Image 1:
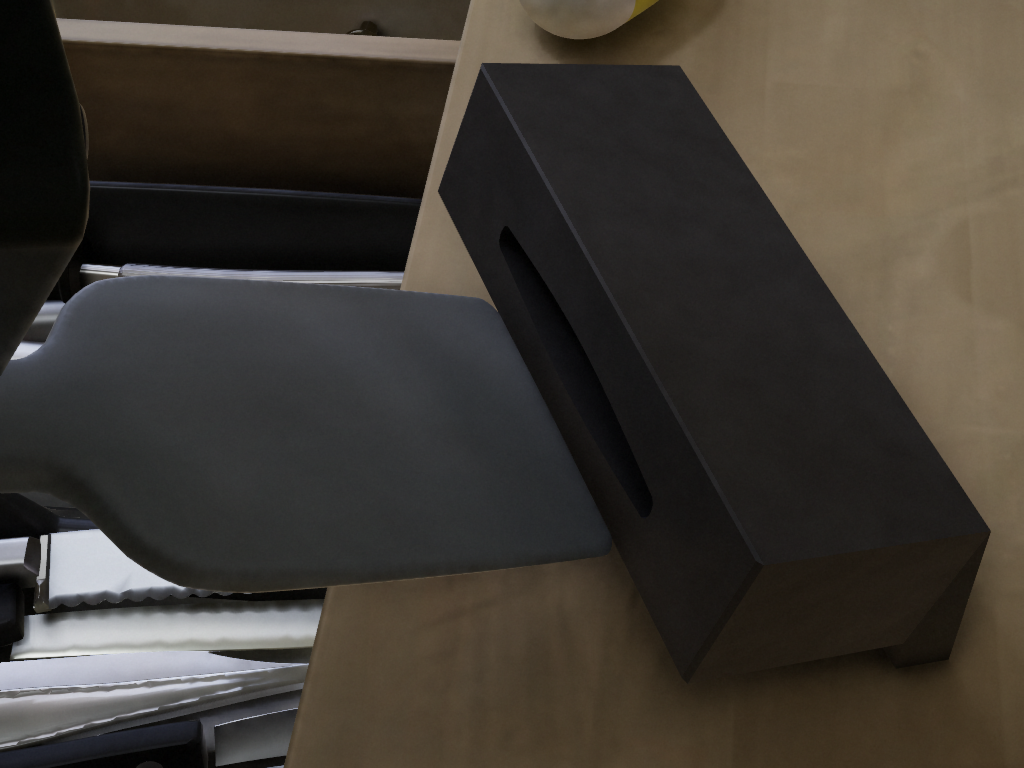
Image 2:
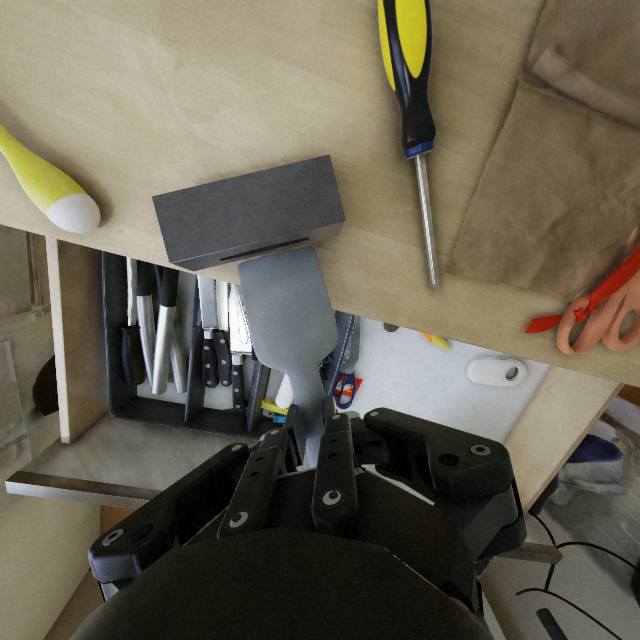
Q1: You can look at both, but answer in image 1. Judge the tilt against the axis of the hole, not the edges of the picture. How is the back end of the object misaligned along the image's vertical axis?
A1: Tilted up
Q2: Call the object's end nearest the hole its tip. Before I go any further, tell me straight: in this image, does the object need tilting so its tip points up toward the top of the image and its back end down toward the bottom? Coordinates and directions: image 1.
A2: Yes
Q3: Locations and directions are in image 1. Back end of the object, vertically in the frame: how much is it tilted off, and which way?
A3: 4°, up
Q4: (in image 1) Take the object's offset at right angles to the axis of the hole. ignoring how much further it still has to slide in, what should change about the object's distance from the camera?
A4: make it closer
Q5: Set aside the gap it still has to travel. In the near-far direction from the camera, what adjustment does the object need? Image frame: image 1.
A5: Move it nearer the camera.
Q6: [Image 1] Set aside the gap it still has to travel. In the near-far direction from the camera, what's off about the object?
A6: It's too far from the camera.
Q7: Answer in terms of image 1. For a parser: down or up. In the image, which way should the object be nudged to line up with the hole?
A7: up
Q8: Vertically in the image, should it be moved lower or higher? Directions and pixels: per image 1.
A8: Higher
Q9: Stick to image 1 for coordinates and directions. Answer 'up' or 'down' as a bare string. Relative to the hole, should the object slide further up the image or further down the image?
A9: up
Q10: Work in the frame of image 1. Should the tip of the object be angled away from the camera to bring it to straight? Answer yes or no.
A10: no
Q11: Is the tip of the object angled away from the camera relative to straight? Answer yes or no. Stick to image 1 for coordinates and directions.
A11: yes
